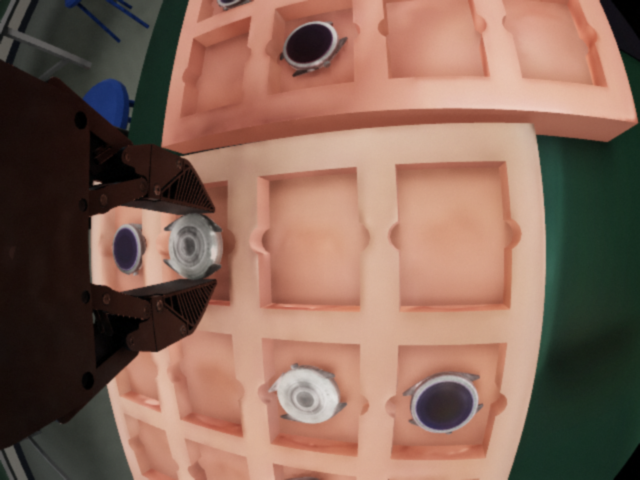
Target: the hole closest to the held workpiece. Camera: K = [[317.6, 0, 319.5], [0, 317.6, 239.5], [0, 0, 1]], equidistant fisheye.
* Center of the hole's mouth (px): (192, 244)
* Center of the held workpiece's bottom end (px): (198, 246)
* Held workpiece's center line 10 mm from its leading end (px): (188, 246)
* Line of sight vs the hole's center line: 40°
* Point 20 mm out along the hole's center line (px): (171, 244)
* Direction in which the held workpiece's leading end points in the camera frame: [0.30, 0.00, 0.95]
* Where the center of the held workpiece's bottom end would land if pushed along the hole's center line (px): (201, 246)

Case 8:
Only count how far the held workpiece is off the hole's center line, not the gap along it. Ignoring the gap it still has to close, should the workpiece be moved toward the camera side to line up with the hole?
No

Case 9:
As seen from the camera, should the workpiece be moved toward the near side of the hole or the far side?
far
